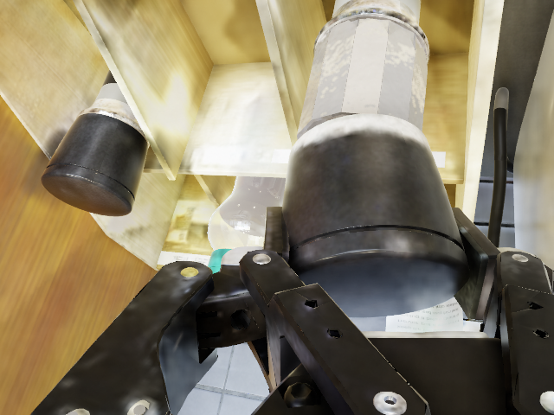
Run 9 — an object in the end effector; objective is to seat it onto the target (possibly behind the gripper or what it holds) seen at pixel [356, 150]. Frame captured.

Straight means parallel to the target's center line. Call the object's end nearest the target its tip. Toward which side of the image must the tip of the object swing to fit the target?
Right

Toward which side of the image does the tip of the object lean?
Left

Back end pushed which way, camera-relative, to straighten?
Away from the camera.

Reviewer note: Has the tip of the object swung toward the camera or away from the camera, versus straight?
The tip has swung 3° away from the camera.

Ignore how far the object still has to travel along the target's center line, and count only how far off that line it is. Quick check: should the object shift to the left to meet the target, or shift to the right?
It should shift to the left.

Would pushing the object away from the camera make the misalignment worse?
No

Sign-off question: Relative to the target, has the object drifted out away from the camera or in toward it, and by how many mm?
In toward the camera, 13.9 mm
